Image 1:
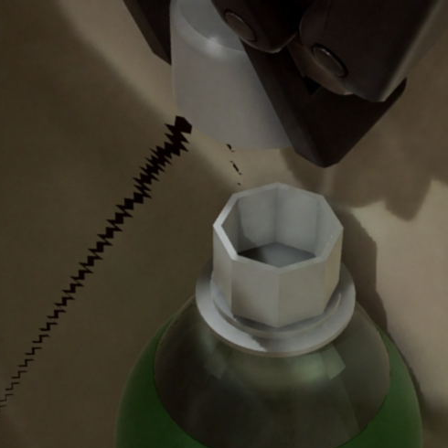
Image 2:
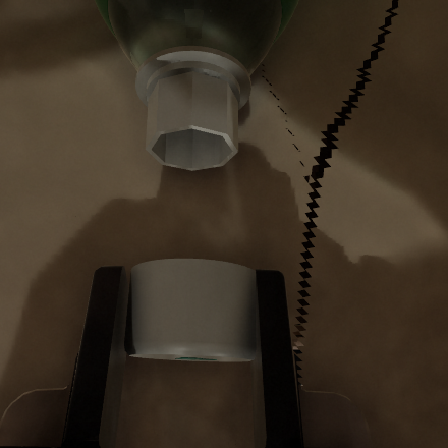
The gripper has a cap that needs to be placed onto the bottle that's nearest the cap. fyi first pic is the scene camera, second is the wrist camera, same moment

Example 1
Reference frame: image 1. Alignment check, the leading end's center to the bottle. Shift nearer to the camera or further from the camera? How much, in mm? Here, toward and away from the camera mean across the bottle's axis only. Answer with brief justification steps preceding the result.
Image 1: leading end at (261, 88), bottle at (279, 226)
Image 2: leading end at (195, 275), bottle at (191, 150)
Let g be the gap along the axis, d the offset away from image 1's camera, and s the offset to the right in image 1
s ≈ -4.1 mm
In image 1 it looks 23.3 mm out along the axis: 0.7 g + 0.71 d + 0.01 s = 23.3
In image 2 it looks 1.8 mm across the axis (right is positive): 0.7 d - 0.71 s = 1.8
Solving: g = 35.0 mm, d = -1.6 mm
Answer: 1.6 mm further

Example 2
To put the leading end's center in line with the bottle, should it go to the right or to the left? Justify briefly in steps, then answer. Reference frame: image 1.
Leading end at (261, 88), bottle at (279, 226)
Gap along the axis ≈ 34.7 mm
Pushed straight on, it lands at (257, 231)
Its miss has a component of 21.4 px to the left
Scale that way ≈ 5.28 px/mm
Offset = 21.4 / 5.28 = 4.1 mm
Answer: right
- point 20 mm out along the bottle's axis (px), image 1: (282, 148)
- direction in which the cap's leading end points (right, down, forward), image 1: [-0.10, 0.65, 0.75]
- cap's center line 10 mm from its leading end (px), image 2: (193, 318)
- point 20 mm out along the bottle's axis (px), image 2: (189, 221)
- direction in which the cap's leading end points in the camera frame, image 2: [0.04, -0.95, 0.30]
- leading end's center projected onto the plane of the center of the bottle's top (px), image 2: (198, 143)

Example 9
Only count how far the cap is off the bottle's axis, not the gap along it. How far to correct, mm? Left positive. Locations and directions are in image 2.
1.8 mm

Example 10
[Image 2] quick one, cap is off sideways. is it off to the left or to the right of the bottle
to the right

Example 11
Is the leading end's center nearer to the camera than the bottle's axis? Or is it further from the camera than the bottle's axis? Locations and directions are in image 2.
nearer

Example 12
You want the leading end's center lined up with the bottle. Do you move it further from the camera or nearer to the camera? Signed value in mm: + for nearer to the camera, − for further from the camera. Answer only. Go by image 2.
-3.9
